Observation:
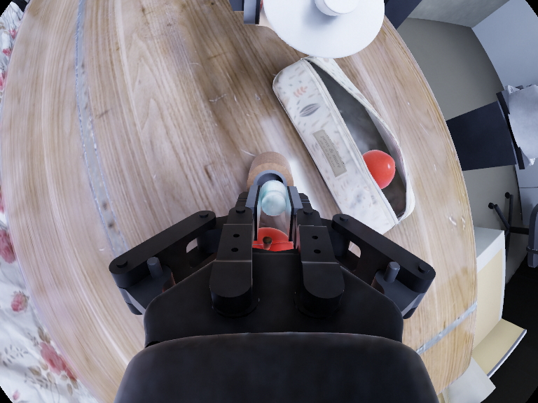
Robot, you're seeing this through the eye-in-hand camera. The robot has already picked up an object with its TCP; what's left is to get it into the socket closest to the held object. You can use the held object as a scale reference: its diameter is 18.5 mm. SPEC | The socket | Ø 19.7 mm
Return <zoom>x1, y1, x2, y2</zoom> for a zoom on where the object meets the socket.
<zoom>210, 130, 310, 230</zoom>
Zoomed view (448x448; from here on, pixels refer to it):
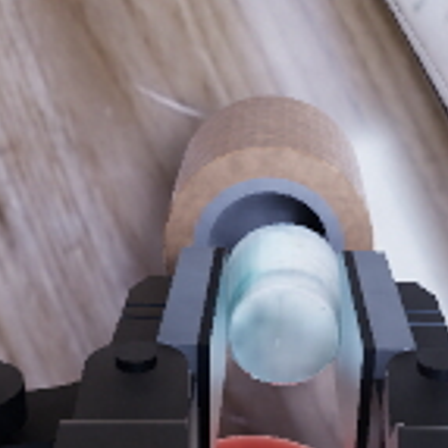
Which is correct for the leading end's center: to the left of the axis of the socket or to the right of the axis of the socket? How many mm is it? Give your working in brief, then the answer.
Leading end at (283, 277), socket at (268, 249)
Gap along the axis ≈ 4.5 mm
Pushed straight in, it lands at (283, 266)
Its miss has a component of 14.9 px right
Scale that way ≈ 6.16 px/mm
Offset = 14.9 / 6.16 = 2.4 mm
So: right, 2.4 mm
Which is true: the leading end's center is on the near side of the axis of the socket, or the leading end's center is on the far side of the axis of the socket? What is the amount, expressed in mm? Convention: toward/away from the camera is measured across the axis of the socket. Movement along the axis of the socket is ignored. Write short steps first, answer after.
Leading end at (283, 277), socket at (268, 249)
Gap along the axis ≈ 4.5 mm
Pushed straight in, it lands at (283, 266)
Its miss has a component of 17.1 px to the far side
Scale that way ≈ 5.63 px/mm
Offset = 17.1 / 5.63 = 3.0 mm
So: far side, 3.0 mm
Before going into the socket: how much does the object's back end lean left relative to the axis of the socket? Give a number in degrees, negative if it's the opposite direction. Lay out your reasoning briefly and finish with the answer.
Leading end at (283, 277)
10 mm back along its center line: (283, 306)
If it were straight, that would be at (283, 306)
The difference has a component of 0.3 px right
At about 6.67 px/mm, that's 0.3 / 6.67 = 0.0 mm
Its back end leans asin(0.0 / 10) = 0° that way
So: 0
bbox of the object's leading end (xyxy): [225, 224, 340, 328]
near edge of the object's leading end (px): (284, 224)
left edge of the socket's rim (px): (207, 248)
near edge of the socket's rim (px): (269, 191)
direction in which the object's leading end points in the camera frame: [0.01, -0.46, 0.89]
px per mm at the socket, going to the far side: 5.7
